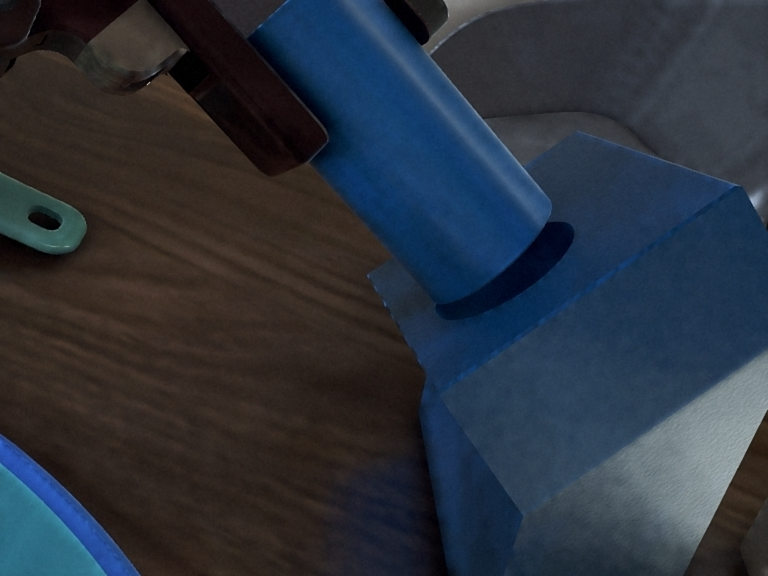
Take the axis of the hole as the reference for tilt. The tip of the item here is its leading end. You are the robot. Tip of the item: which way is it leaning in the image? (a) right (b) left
a
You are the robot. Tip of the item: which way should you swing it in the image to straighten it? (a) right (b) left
b
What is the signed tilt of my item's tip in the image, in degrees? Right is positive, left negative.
8°
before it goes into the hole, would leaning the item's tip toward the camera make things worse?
yes
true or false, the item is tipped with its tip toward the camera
true
